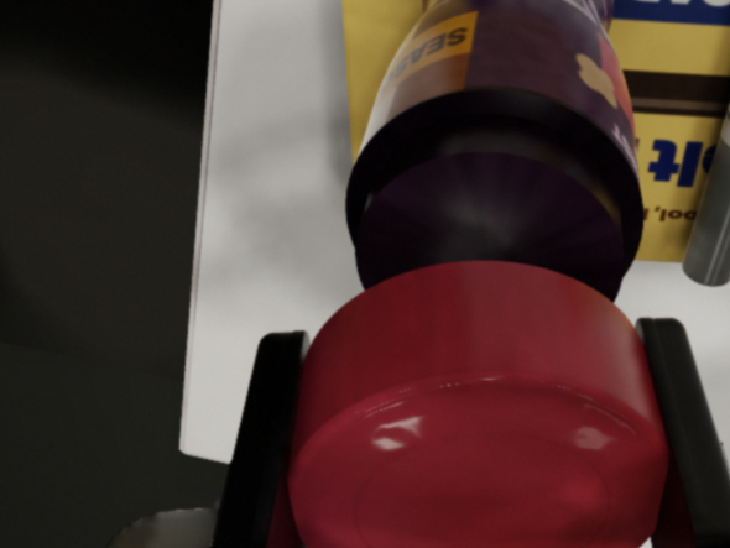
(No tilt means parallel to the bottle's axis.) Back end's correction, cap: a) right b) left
b
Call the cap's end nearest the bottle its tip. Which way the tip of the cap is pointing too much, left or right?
It points too much to the left.
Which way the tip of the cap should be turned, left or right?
It should be turned to the right.
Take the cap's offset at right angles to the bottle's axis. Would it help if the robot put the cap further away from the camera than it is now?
No
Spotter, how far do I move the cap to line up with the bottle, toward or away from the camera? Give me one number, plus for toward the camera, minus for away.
+7.2 mm
